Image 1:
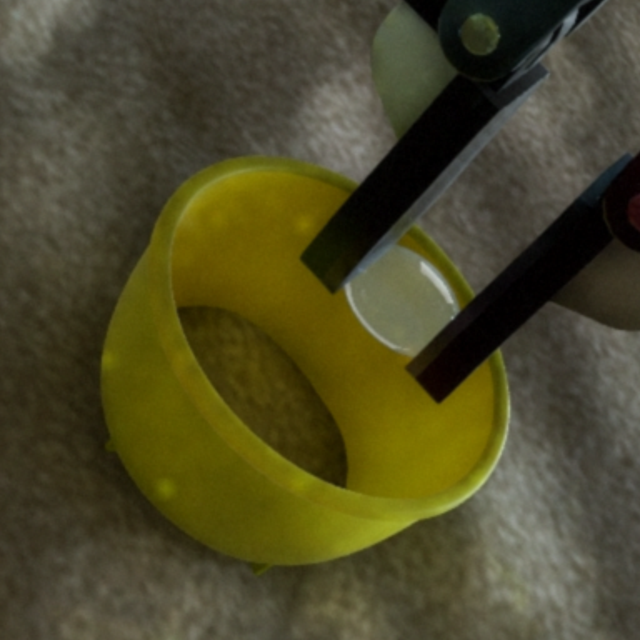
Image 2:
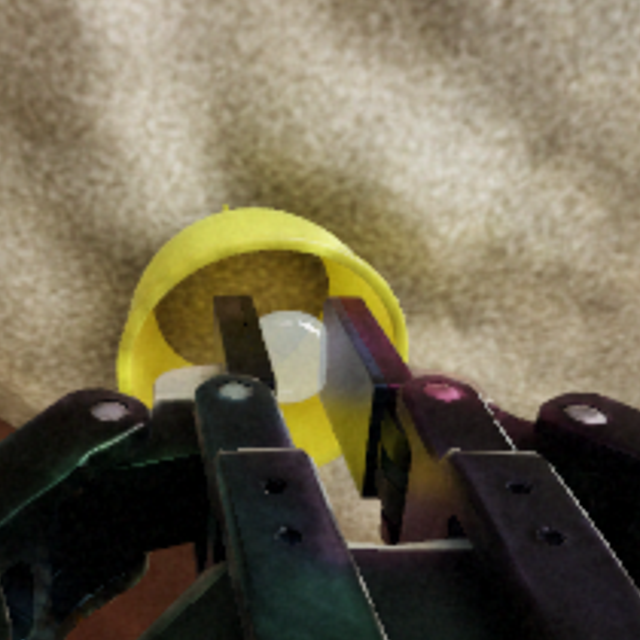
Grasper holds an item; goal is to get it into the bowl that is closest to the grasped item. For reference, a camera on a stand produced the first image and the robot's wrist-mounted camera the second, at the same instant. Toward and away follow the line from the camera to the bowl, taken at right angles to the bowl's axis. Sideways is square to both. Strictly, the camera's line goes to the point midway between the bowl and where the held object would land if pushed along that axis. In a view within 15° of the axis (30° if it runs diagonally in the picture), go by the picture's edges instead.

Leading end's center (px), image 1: [388, 313]
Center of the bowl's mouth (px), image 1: [341, 325]
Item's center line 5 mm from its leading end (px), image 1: [410, 292]
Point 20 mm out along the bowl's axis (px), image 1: [424, 245]
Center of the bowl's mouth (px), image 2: [263, 370]
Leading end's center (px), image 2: [283, 350]
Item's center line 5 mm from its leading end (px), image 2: [287, 360]
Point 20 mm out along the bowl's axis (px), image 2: [281, 431]
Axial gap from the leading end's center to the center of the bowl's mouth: 2.5 mm
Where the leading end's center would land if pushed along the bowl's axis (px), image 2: [280, 343]
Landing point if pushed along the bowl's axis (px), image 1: [378, 323]

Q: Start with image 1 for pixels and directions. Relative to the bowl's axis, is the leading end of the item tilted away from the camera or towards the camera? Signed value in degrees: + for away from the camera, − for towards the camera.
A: -8

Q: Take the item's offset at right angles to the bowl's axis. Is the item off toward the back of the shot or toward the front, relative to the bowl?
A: Toward the back
